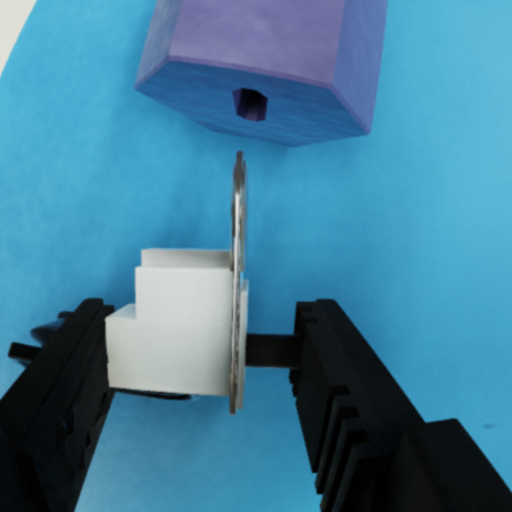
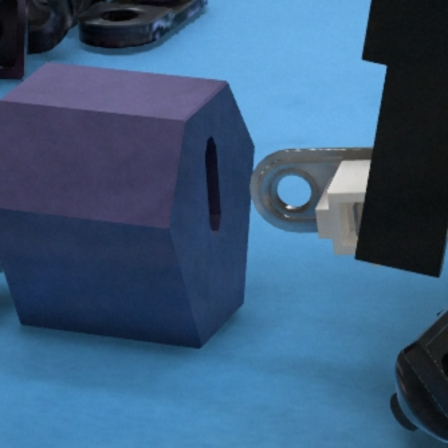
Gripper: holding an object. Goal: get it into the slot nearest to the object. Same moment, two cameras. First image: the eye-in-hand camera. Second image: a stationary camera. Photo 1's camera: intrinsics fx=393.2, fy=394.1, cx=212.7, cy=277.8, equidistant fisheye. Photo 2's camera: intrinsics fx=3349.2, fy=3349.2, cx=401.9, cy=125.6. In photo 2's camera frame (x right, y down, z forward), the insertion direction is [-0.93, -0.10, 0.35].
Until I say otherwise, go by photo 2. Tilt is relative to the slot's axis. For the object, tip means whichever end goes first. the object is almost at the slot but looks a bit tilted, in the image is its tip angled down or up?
its tip is angled down.

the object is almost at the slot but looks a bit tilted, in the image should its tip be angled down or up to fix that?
its tip should be angled up.

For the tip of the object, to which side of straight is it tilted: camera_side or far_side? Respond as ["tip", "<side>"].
["tip", "camera_side"]

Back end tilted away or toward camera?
away
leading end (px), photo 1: (240, 152)
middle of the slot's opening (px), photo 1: (250, 107)
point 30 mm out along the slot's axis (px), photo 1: (213, 285)
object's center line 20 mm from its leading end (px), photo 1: (238, 275)
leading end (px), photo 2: (250, 191)
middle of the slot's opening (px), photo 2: (213, 186)
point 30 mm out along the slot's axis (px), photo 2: (360, 203)
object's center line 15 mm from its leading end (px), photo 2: (328, 190)
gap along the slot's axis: 7.8 mm
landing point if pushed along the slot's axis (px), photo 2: (213, 187)
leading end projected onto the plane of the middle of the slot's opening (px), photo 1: (250, 107)
